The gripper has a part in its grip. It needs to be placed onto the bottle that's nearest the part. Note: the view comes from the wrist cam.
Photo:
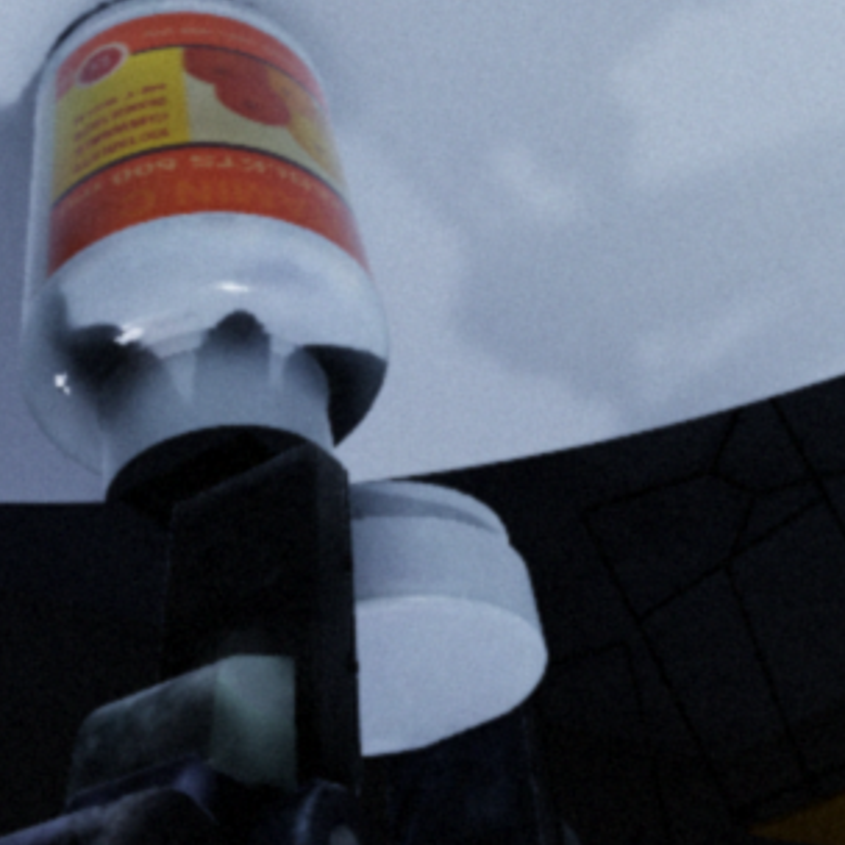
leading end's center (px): (370, 566)
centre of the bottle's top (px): (225, 498)
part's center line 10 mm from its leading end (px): (378, 636)
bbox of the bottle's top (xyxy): [103, 424, 339, 562]
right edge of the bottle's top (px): (340, 478)
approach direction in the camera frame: [-0.20, -0.70, 0.68]
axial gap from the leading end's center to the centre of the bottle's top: 15 mm
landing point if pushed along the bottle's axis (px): (351, 473)
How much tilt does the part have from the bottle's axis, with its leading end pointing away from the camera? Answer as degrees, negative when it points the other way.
+1
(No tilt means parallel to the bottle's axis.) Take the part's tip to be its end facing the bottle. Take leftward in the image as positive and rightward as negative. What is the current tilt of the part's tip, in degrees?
-5°
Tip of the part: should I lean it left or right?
Left.
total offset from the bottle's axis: 18 mm
